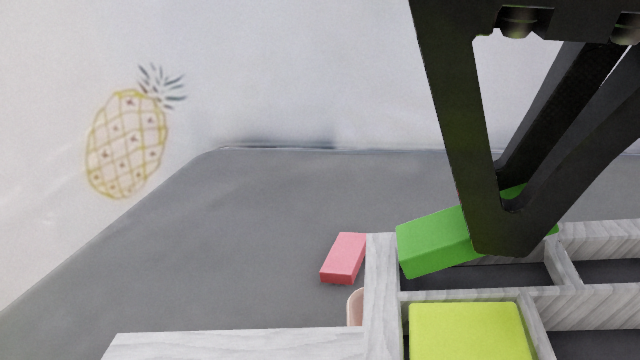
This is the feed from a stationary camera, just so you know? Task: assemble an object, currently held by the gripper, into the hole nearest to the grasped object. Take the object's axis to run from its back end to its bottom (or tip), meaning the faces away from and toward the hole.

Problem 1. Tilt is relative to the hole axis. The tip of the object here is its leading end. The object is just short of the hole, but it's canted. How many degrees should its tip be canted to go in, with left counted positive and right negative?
+17°

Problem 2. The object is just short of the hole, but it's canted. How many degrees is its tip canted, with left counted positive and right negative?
-17°

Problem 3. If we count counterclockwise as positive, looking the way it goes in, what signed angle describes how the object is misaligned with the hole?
2°

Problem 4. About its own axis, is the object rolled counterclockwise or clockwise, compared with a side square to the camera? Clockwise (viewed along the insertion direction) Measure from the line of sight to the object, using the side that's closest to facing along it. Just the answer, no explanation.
clockwise

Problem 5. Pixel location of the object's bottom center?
(475, 239)

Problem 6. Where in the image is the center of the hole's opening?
(474, 264)

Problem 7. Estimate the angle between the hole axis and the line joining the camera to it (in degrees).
55

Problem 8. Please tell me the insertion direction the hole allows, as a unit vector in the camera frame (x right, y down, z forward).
[0.13, 0.89, 0.43]

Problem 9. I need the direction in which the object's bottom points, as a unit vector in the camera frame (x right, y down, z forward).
[0.42, 0.82, 0.38]

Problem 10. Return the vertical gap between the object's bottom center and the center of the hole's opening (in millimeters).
8.7

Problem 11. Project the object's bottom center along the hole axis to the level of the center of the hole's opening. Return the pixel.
(475, 263)
